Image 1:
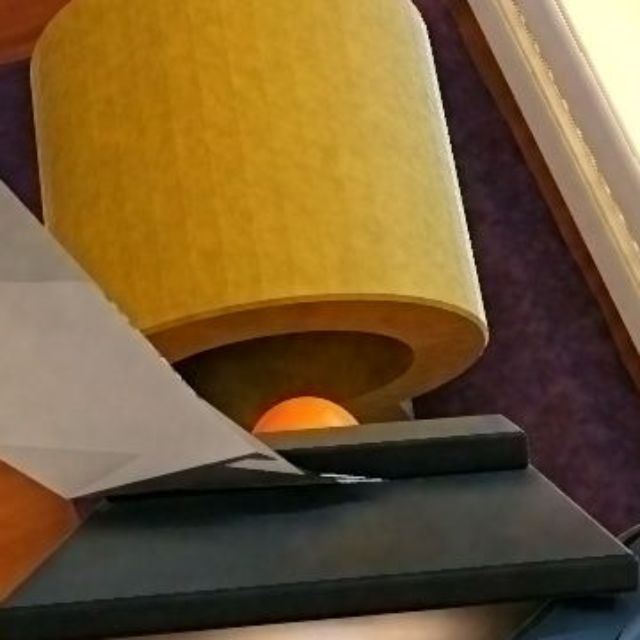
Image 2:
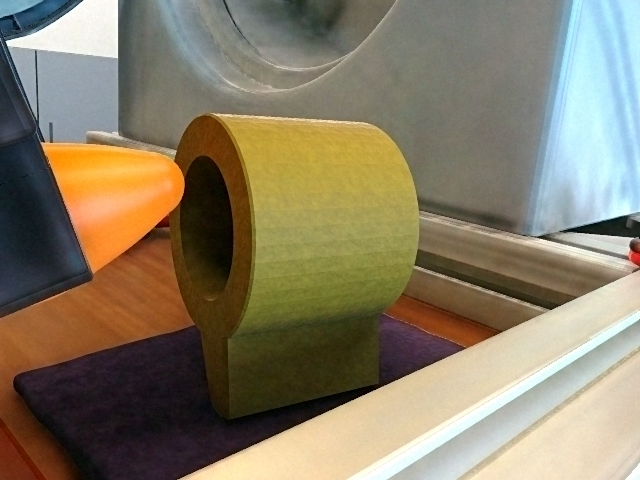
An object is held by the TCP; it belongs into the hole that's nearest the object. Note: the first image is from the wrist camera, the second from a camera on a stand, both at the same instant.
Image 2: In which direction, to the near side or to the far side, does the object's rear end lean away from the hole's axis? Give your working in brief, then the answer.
If it were straight, the object would be seen about 71° from end-on
It's seen about 76° from end-on
Its rear end leans 76 - 71 = 5° to the far side, so its leading end points to the near side
=> Far side
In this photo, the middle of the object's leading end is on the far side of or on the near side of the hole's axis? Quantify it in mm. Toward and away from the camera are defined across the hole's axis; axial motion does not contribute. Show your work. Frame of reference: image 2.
Image 2: leading end at x=182, y=175, hole at x=203, y=228
Image 1: leading end at x=299, y=397, hole at x=281, y=378
Let g be the gap along the axis, d the offset away from image 2's camera, and s the offset downward in image 2
s ≈ -12.9 mm
In image 2 it looks 4.3 mm out along the axis: 0.94 g + 0.35 d + 0.02 s = 4.3
In image 1 it looks 1.8 mm across the axis (right is positive): -0.97 d + 0.25 s = 1.8
Solving: g = 6.8 mm, d = -5.2 mm
=> Near side, 5.2 mm
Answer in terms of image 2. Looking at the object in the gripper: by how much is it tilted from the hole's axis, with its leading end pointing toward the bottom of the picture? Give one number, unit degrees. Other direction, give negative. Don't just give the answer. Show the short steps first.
Leading end at x=182, y=175
20 mm back along its center line: x=95, y=202
If it were straight, that would be at x=90, y=175
The difference has a component of 26.9 px toward the bottom of the picture
At about 4.66 px/mm, that's 26.9 / 4.66 = 5.8 mm
Its rear end leans asin(5.8 / 20) = 17° that way, so its leading end points toward the top of the picture
=> -17
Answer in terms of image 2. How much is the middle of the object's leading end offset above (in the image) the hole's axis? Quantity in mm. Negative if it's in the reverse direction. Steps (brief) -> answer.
Leading end at x=182, y=175, hole at x=203, y=228
Gap along the axis ≈ 6.8 mm
Pushed straight in, it lands at x=209, y=175
Its miss has a component of 53.2 px toward the top of the picture
Scale that way ≈ 4.13 px/mm
Offset = 53.2 / 4.13 = 12.9 mm
=> 12.9
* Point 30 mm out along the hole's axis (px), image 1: x=315, y=605
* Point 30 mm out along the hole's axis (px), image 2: x=73, y=235
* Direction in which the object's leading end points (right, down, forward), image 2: [0.85, -0.34, 0.41]
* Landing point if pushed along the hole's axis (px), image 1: x=291, y=343
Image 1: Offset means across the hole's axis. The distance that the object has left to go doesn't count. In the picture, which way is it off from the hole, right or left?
right
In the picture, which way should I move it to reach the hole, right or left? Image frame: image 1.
left
